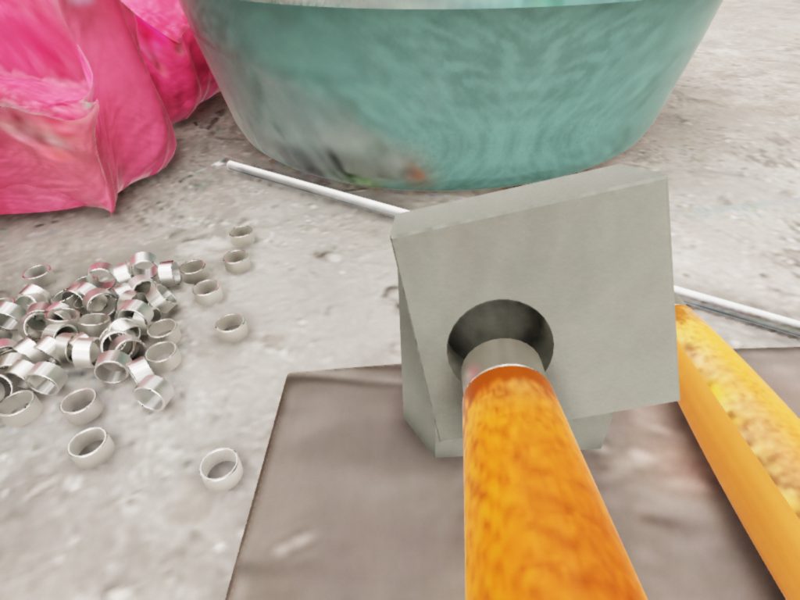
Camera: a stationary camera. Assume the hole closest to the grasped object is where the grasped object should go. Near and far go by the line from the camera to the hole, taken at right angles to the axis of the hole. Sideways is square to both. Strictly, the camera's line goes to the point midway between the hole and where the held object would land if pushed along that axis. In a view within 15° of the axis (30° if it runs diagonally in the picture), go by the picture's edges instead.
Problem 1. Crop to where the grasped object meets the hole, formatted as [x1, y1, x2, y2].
[310, 200, 700, 590]
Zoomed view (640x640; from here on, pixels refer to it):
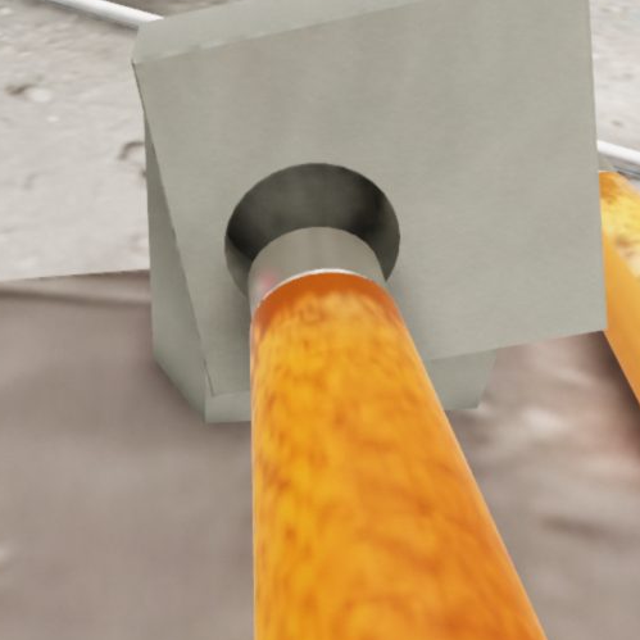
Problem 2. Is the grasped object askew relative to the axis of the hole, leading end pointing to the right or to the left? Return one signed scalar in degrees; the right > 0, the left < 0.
4
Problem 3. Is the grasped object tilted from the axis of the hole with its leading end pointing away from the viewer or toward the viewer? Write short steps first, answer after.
If it were straight, the grasped object would be seen about 28° from end-on
It's seen about 40° from end-on
Its back end leans 40 - 28 = 12° away from the viewer, so its leading end points toward the viewer
So: toward
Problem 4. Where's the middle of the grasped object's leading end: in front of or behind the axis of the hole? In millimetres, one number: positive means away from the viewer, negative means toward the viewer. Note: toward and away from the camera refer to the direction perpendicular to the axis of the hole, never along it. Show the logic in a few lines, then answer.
Leading end at [312, 272], hole at [311, 244]
Gap along the axis ≈ 3.1 mm
Pushed straight in, it lands at [308, 262]
Its miss has a component of 15.5 px away from the viewer
Scale that way ≈ 6.55 px/mm
Offset = 15.5 / 6.55 = 2.4 mm
So: 2.4
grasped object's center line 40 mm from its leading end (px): [370, 542]
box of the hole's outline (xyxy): [224, 163, 399, 321]
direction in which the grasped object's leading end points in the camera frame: [0.03, -0.52, 0.85]
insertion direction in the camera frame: [0.04, -0.34, 0.94]
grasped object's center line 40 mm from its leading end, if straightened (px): [378, 478]
